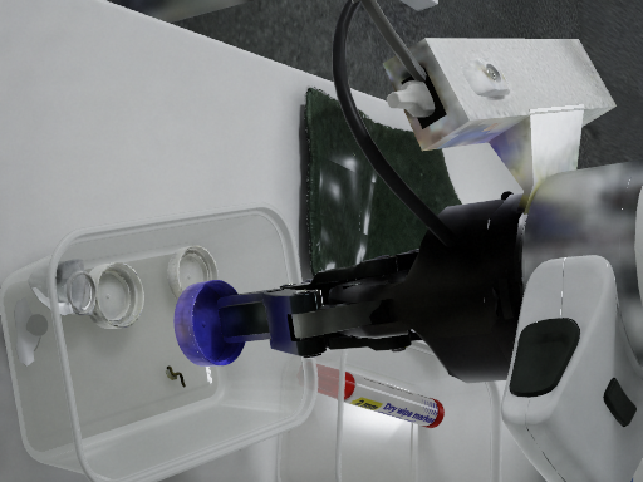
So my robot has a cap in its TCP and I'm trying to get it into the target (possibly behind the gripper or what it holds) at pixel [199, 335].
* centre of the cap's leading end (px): (201, 324)
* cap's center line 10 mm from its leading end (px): (218, 322)
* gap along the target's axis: 3 mm
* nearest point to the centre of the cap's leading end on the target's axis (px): (205, 335)
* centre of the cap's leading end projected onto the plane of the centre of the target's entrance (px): (196, 325)

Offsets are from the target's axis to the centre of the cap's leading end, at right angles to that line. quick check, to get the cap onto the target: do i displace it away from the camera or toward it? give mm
away from the camera, 1 mm

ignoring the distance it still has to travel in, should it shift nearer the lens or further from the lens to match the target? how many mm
further from the lens, 1 mm
